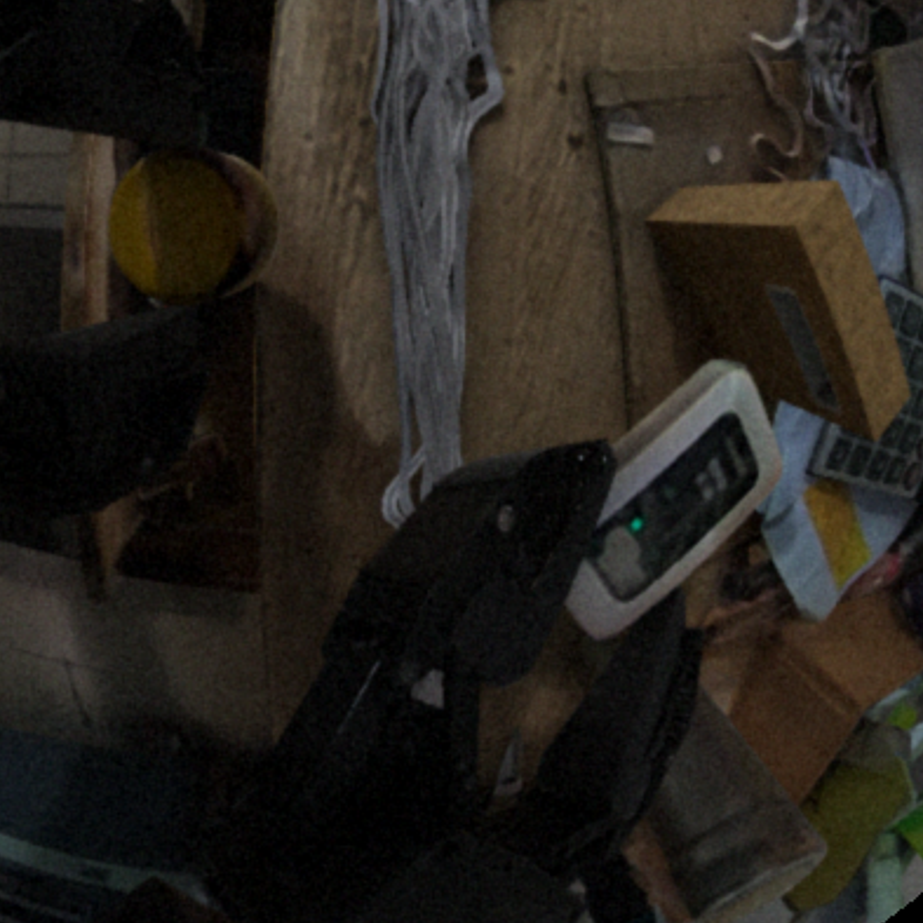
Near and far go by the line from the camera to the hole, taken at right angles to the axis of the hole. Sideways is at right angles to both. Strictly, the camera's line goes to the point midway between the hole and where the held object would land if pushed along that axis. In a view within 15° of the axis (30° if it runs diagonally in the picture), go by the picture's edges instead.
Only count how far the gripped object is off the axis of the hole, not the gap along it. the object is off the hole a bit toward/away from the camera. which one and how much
toward, 4.8 mm

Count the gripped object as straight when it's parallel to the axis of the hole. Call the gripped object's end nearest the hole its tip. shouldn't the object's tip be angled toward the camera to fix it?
yes
